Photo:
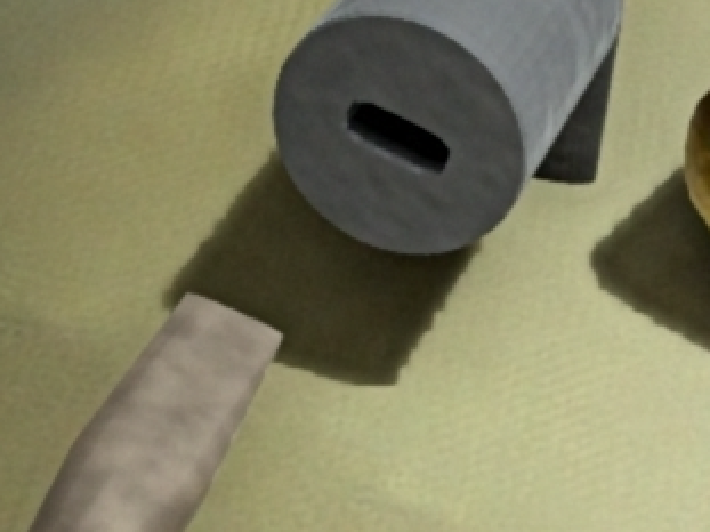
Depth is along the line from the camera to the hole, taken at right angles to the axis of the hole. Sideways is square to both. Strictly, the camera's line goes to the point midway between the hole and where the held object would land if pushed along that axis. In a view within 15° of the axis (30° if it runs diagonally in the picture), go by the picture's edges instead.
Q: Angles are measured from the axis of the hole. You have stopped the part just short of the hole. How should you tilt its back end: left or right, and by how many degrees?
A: Left, 4°

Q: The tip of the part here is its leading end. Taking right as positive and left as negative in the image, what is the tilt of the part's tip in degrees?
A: -4°

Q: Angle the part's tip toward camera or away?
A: toward

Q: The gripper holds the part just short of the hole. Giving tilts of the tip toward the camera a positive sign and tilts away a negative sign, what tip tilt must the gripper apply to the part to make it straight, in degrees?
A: +3°

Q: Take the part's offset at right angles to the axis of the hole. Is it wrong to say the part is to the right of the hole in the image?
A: Yes

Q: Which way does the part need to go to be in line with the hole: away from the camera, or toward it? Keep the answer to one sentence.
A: It needs to go away from the camera.

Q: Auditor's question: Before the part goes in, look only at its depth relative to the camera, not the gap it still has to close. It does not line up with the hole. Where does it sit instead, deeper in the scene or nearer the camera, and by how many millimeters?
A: Nearer the camera, 2 mm
